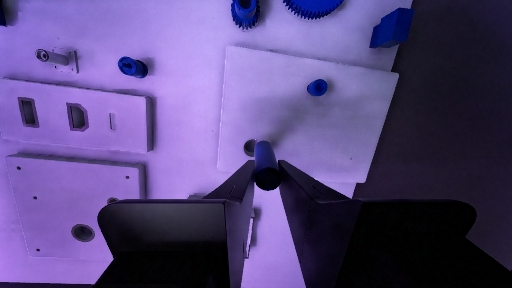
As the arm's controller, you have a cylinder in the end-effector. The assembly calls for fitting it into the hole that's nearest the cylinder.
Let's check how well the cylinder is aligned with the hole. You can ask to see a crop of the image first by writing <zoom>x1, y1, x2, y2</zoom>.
<zoom>210, 90, 310, 190</zoom>
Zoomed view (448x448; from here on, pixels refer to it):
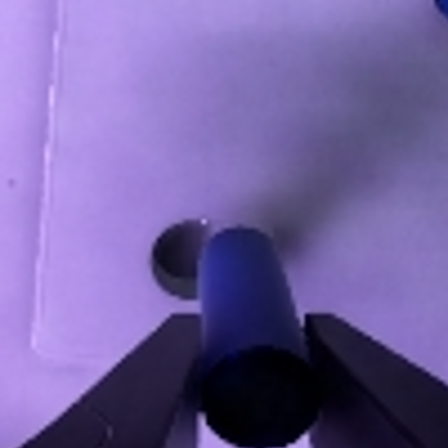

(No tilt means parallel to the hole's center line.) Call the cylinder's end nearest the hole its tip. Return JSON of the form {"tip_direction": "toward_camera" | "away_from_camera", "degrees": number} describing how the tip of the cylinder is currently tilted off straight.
{"tip_direction": "toward_camera", "degrees": 4}

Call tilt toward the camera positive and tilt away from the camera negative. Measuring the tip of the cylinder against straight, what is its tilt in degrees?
+4°

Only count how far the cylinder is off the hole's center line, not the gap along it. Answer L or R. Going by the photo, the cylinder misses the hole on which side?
R

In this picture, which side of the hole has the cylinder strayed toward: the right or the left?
It has strayed toward the right.

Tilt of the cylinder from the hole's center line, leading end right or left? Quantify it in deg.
4 degrees right

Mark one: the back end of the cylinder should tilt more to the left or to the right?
right

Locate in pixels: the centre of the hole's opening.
x=192, y=260

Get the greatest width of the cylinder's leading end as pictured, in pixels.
82

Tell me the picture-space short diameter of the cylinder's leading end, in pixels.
76

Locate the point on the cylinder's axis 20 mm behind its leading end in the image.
x=246, y=307

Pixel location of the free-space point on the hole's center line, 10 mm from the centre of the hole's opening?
x=194, y=275

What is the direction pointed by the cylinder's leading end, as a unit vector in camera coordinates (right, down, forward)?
[-0.01, -0.33, 0.94]

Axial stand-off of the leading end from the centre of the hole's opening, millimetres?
Unclear from this far: probably 5 to 21 mm. A closer look would settle it.

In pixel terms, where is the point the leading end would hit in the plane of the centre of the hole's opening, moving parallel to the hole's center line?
x=235, y=252

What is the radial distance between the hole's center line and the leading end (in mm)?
9
